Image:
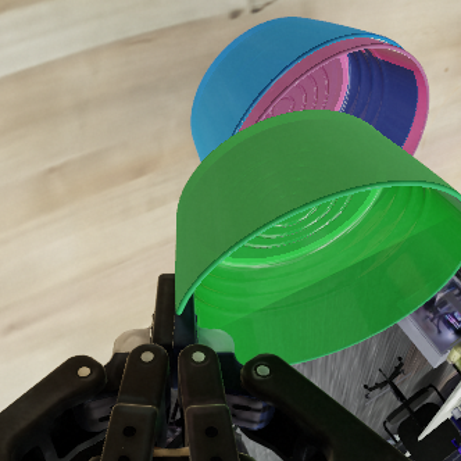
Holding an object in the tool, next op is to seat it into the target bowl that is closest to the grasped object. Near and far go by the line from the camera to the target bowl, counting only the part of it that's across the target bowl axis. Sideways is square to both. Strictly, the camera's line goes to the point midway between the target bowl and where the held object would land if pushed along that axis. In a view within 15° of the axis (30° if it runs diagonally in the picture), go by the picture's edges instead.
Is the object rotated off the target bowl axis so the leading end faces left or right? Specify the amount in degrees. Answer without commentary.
right, 13.8°

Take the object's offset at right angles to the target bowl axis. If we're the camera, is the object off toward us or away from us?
toward us

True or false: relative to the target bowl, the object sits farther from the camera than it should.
False
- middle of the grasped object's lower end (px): (286, 194)
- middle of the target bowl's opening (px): (338, 160)
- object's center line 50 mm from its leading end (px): (332, 296)
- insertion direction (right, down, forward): [-0.46, -0.72, 0.53]
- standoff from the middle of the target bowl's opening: 11.9 mm
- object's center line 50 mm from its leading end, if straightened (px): (362, 280)
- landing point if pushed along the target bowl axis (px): (270, 177)
